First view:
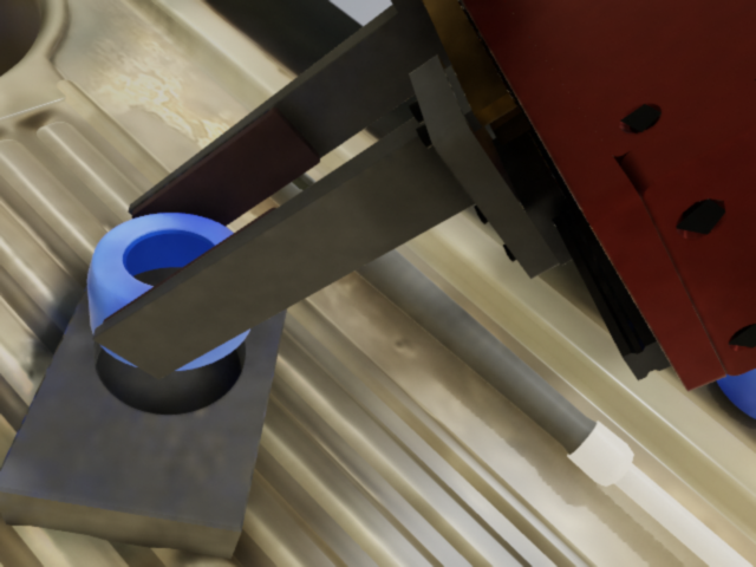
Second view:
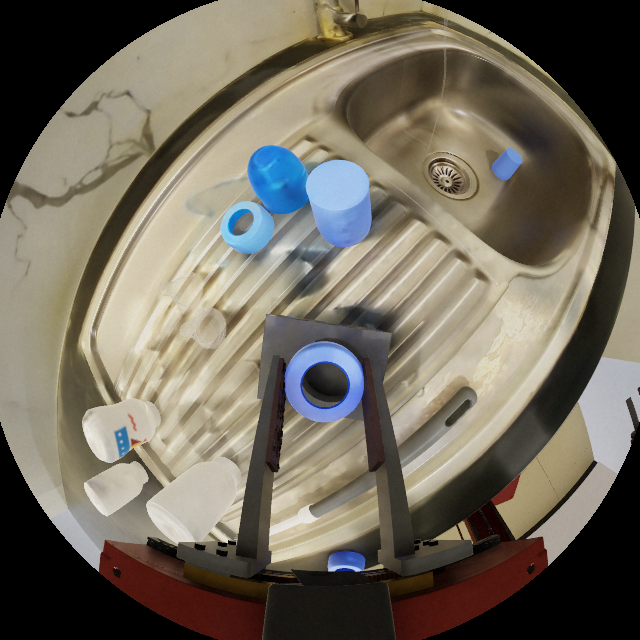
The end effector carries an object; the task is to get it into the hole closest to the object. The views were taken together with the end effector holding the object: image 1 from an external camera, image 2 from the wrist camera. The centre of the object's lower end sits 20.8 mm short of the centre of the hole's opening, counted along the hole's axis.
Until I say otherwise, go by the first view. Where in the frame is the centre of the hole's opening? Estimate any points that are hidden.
(172, 348)
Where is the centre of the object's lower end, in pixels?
(174, 313)
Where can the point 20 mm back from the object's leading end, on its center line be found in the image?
(172, 259)
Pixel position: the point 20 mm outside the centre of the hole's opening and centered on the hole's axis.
(175, 311)
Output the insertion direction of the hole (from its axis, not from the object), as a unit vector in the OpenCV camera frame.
[-0.28, 0.60, 0.75]
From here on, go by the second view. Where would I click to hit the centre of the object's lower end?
(323, 378)
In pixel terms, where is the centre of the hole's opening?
(330, 371)
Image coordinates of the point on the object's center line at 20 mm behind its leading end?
(325, 385)
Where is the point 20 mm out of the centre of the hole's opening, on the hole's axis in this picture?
(326, 378)
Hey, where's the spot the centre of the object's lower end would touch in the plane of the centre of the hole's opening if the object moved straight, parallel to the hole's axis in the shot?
(328, 370)
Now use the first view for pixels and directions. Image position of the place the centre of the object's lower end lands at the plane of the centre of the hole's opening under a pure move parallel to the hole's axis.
(171, 351)
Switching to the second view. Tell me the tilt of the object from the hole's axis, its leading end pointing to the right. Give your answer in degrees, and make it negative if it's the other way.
-10
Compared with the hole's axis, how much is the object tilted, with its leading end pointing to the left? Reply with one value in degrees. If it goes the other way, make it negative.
10
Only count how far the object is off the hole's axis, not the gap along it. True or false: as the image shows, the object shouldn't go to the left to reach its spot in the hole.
True
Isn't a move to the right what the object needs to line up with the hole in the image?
Yes
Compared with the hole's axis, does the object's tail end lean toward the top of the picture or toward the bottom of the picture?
up
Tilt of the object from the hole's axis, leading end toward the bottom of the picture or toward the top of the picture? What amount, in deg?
down, 5 deg
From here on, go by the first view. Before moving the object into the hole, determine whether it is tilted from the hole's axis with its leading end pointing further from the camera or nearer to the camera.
nearer
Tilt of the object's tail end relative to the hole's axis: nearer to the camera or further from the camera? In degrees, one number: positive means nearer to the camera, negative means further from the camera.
-11
